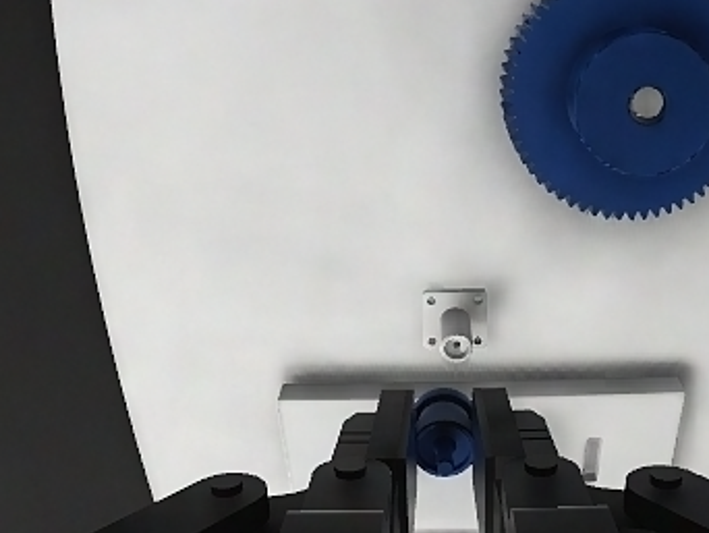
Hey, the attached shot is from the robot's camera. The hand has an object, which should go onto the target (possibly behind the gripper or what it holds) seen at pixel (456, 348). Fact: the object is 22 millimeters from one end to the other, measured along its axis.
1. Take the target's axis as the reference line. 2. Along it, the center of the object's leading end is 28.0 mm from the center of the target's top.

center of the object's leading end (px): (443, 416)
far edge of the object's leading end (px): (445, 444)
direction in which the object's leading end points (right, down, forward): [-0.02, -0.35, 0.94]
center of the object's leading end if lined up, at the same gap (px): (460, 412)
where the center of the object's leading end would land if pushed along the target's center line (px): (441, 351)
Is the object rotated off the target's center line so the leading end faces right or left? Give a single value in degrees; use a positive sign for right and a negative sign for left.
0
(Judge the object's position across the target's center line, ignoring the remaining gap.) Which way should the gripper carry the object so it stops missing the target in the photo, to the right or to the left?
It should carry it to the right.
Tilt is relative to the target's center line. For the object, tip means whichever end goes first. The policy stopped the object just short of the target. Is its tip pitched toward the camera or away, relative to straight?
Its tip is pitched away from the camera.
